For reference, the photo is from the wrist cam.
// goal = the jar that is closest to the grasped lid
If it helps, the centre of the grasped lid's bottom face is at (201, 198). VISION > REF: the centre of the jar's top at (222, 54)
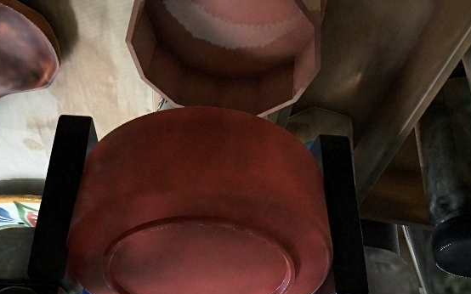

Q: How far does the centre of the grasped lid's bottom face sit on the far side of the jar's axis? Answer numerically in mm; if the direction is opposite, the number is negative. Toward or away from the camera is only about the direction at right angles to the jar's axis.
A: 14
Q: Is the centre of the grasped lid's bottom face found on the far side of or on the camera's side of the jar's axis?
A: Far side
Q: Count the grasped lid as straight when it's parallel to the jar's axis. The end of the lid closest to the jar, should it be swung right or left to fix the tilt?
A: It should be swung right.
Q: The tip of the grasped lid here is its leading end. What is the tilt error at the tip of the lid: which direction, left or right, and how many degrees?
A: Left, 7°
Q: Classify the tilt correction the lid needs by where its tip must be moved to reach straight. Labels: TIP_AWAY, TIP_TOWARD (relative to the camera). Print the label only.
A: TIP_TOWARD
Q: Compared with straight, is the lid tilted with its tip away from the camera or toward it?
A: It's tilted with its tip away from the camera.
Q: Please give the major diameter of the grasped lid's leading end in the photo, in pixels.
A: 242 px
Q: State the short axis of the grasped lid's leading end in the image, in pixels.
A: 155 px
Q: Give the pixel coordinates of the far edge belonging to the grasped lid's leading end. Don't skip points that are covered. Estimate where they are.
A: (191, 261)
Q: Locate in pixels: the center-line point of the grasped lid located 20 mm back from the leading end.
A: (199, 274)
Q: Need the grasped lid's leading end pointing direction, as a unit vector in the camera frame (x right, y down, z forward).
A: [0.01, -0.74, 0.68]
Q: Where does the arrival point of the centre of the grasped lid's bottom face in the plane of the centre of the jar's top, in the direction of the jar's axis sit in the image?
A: (220, 94)
